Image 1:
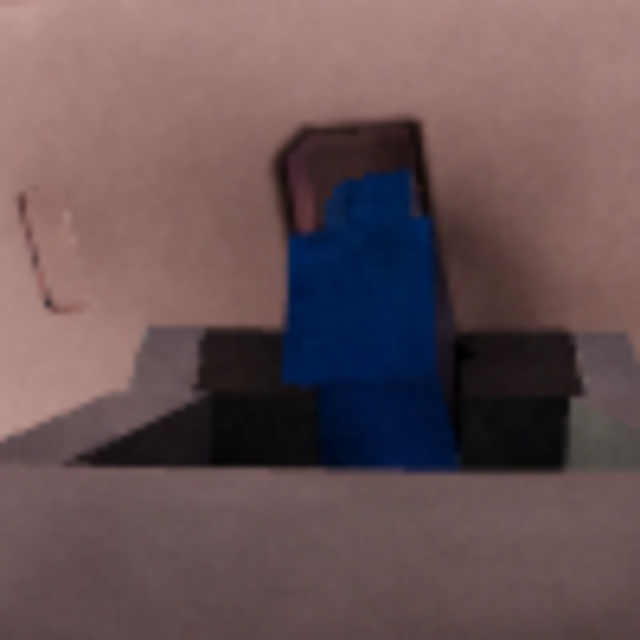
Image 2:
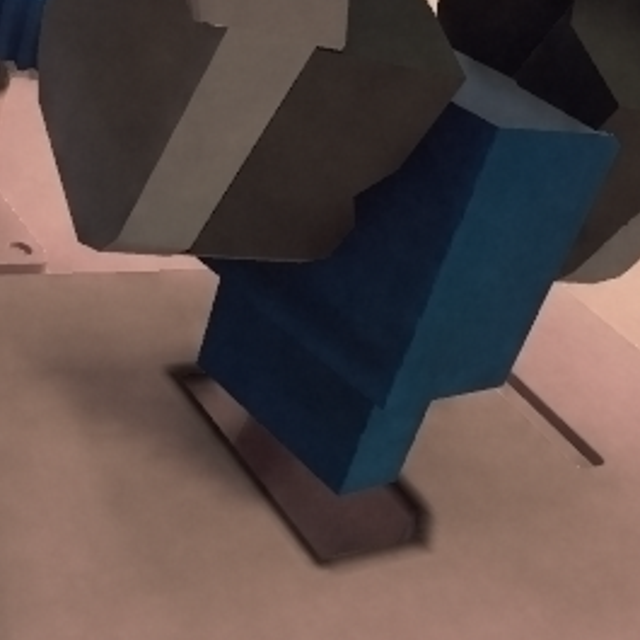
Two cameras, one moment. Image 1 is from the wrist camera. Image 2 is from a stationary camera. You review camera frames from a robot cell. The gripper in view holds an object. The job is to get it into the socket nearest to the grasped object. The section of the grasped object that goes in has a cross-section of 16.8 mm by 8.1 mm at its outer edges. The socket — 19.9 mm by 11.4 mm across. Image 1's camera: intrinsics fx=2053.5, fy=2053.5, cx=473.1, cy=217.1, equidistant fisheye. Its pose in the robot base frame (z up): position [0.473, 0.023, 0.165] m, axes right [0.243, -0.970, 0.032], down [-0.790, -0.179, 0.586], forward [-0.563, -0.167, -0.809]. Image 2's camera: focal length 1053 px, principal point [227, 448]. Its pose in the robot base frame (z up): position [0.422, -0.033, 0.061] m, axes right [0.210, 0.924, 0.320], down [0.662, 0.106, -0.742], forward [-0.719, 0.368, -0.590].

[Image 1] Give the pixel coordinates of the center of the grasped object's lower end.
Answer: [383, 245]
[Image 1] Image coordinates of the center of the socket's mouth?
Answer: [359, 224]
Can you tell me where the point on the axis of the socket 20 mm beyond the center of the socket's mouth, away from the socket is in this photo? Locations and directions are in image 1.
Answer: [356, 367]
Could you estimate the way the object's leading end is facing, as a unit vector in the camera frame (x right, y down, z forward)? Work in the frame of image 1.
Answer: [-0.04, -0.66, 0.75]
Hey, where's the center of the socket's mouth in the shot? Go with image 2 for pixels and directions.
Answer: [305, 450]
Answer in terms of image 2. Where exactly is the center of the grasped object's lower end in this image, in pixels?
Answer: [302, 418]
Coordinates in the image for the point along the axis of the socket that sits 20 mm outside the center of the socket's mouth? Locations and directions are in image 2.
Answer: [418, 220]
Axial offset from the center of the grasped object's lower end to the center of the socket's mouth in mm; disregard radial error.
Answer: 4 mm
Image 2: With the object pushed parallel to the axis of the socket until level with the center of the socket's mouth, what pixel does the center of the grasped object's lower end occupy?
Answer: [284, 455]
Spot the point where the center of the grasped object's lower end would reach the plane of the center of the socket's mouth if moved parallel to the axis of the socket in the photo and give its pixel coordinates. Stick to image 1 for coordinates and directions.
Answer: [383, 221]
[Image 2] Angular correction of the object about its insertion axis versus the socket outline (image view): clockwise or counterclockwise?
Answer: clockwise
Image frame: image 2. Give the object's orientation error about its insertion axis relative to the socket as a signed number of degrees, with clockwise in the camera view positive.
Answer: -3°
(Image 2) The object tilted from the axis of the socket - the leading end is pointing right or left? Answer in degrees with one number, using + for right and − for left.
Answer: 4
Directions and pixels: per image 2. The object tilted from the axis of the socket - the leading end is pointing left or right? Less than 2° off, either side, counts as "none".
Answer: right
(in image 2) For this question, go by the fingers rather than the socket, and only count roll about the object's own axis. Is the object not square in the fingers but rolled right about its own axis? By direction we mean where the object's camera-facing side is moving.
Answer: yes
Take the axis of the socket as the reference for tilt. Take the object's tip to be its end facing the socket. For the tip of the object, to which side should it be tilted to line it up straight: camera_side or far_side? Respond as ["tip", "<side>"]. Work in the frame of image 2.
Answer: ["tip", "far_side"]
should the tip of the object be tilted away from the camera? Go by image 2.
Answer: yes
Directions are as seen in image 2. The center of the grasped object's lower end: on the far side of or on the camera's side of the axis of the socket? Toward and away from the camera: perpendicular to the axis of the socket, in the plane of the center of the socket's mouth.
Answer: camera's side
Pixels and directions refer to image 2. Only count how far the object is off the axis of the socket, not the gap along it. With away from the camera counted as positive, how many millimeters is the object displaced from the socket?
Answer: -2 mm
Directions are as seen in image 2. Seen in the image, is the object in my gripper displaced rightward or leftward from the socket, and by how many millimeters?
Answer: Leftward, 1 mm
